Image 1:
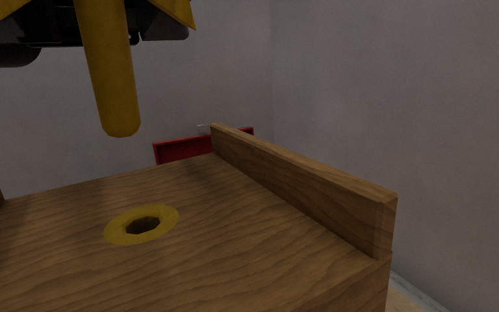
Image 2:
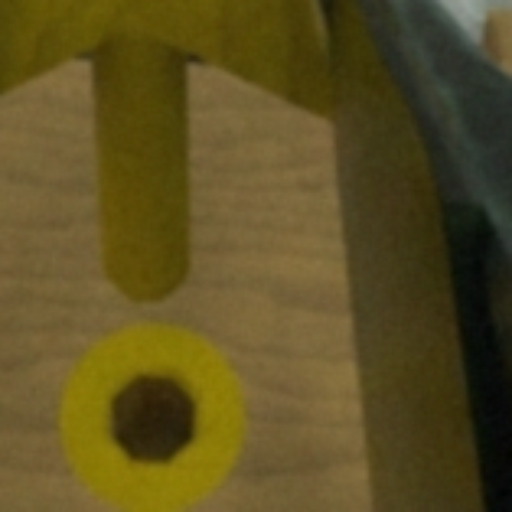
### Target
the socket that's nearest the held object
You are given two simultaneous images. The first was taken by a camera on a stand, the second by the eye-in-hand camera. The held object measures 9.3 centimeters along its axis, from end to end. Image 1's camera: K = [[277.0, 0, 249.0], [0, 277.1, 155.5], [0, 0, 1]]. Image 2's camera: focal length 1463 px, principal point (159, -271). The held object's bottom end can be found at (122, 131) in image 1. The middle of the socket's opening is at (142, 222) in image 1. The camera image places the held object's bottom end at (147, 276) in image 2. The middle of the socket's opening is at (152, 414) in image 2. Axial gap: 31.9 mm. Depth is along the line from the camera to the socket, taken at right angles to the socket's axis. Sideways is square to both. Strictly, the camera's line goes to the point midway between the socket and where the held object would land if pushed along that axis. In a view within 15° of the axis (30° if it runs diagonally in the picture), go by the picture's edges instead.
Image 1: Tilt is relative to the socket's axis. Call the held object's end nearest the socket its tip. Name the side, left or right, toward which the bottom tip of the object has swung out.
left
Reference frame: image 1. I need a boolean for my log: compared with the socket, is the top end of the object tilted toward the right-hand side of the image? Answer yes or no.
yes
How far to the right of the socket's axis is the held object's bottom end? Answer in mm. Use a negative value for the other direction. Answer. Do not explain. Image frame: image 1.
0
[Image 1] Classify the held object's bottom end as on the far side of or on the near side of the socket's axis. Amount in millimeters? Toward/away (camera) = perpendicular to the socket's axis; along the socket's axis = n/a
3 mm to the near side
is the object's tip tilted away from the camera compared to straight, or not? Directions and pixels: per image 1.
yes
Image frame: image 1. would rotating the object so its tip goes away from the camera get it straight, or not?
no
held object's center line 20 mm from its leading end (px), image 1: (109, 60)
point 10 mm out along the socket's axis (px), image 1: (136, 195)
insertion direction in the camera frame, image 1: [0.06, 0.94, 0.33]
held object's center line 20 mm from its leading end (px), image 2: (142, 146)
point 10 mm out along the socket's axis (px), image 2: (150, 381)
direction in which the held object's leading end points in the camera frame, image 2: [0.02, 0.89, 0.47]
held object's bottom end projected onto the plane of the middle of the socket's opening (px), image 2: (153, 393)
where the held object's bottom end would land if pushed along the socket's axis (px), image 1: (143, 226)
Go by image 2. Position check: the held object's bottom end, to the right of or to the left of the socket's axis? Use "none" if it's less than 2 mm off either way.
none
